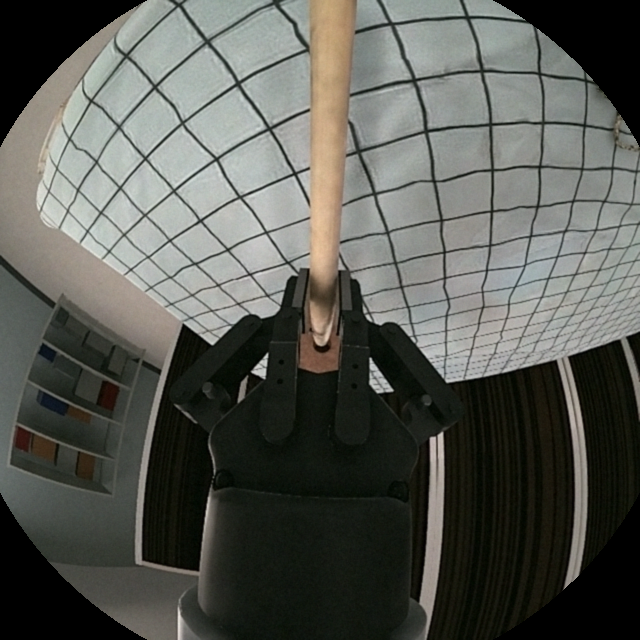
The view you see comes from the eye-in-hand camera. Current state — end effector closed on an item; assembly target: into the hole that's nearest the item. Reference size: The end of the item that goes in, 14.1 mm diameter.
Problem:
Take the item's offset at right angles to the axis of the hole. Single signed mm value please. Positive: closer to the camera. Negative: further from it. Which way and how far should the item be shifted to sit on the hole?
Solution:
-2.2
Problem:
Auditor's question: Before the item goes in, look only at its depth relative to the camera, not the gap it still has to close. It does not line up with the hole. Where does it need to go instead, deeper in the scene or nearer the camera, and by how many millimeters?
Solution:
Deeper in the scene, 2.2 mm
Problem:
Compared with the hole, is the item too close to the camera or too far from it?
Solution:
Too close
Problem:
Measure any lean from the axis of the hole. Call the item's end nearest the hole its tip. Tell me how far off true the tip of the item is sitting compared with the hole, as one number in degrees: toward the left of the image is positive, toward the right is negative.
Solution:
2°
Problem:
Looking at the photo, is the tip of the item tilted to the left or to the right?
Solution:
To the left.
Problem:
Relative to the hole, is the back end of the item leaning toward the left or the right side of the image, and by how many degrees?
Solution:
Toward the right side, 2 degrees
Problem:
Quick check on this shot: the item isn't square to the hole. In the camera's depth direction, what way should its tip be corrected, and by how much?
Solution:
Away from the camera, 4°
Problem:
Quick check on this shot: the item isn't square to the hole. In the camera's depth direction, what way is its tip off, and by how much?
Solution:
Toward the camera, 4°
